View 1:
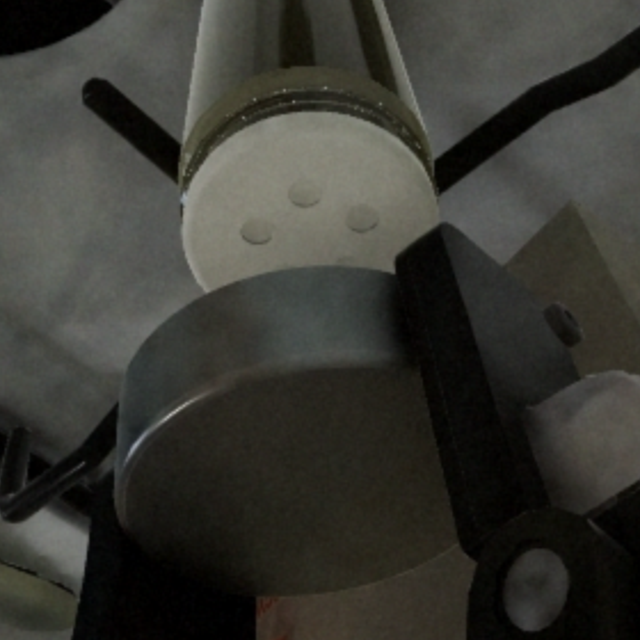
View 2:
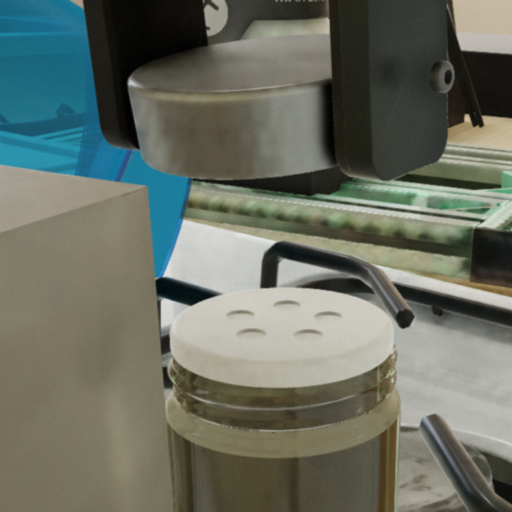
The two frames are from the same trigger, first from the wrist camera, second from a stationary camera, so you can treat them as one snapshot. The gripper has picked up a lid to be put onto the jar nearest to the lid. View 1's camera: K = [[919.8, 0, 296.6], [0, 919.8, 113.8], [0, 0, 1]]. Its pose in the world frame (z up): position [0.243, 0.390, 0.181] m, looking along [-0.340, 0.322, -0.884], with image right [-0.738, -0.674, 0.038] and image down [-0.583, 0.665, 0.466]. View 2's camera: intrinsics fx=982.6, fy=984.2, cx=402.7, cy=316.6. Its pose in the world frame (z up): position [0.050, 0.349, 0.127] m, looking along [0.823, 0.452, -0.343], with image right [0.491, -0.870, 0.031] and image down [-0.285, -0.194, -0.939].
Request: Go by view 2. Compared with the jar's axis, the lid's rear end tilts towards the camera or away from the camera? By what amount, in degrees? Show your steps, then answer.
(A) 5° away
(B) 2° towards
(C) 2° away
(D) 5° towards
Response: If it were straight, the lid would be seen about 80° from end-on
It's seen about 75° from end-on
Its rear end leans 80 - 75 = 5° towards the camera, so its leading end points away from the camera
Answer: D
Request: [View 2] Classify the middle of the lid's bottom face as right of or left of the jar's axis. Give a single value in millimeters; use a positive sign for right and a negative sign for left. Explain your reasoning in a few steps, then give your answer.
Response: Leading end at (276, 138), jar at (283, 320)
Gap along the axis ≈ 31.8 mm
Pushed straight on, it lands at (278, 316)
Its miss has a component of 4.5 px left
Scale that way ≈ 5.64 px/mm
Offset = 4.5 / 5.64 = 0.8 mm
Answer: -0.8
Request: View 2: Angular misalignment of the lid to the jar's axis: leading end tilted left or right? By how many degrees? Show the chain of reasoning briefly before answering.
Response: Leading end at (276, 138)
10 mm back along its center line: (268, 78)
If it were straight, that would be at (275, 77)
The difference has a component of 7.4 px left
At about 6.13 px/mm, that's 7.4 / 6.13 = 1.2 mm
Its rear end leans asin(1.2 / 10) = 7° that way, so its leading end points right
Answer: right, 7°
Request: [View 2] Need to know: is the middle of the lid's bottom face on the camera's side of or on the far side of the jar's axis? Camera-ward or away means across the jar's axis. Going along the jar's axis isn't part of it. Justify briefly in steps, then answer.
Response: View 2: leading end at (276, 138), jar at (283, 320)
View 1: leading end at (306, 396), jar at (311, 238)
Let g be the gap along the axis, d the offset away from view 2's camera, and s the offset to the right in view 2
s ≈ -0.8 mm
In view 2 it looks 30.6 mm out along the axis: 0.94 g + 0.35 d = 30.6
In view 1 it looks -2.4 mm across the axis (right is positive): -0.98 d + 0.19 s = -2.4
Solving: g = 31.7 mm, d = 2.3 mm
Answer: far side
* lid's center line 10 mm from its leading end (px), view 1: (316, 469)
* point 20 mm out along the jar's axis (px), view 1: (319, 326)
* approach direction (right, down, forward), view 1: [-0.04, -0.47, 0.88]
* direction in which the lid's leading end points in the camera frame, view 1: [-0.11, -0.57, 0.81]
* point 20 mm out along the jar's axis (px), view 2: (281, 210)
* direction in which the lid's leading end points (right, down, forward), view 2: [0.08, 0.90, 0.44]
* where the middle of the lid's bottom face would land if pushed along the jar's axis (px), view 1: (296, 241)
